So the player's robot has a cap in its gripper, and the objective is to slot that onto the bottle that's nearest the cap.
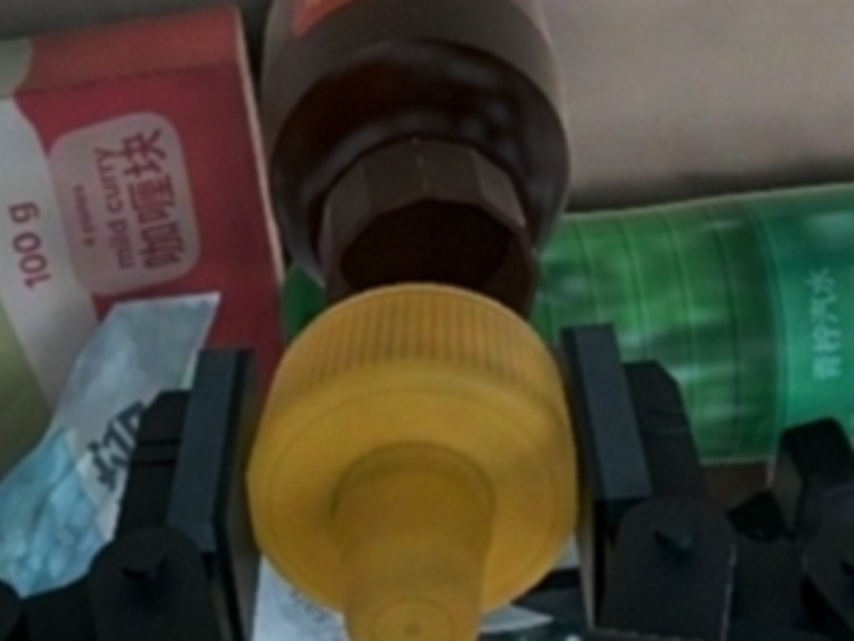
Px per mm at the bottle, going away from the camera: 5.3
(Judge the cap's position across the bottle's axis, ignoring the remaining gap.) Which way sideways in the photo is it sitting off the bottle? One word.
left
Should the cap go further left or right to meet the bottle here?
right
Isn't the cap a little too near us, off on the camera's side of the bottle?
Yes
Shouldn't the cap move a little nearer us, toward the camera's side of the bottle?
No
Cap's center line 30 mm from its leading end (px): [421, 553]
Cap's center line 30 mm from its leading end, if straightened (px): [441, 550]
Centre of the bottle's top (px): [433, 286]
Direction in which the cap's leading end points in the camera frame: [-0.02, -0.53, 0.85]
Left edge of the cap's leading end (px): [274, 424]
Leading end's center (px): [416, 404]
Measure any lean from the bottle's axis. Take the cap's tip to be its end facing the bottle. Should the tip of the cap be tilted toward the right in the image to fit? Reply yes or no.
no
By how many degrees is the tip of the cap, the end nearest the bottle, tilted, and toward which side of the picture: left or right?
4° to the right
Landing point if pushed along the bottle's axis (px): [386, 226]
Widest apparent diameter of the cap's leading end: 291 px
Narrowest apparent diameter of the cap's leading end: 237 px
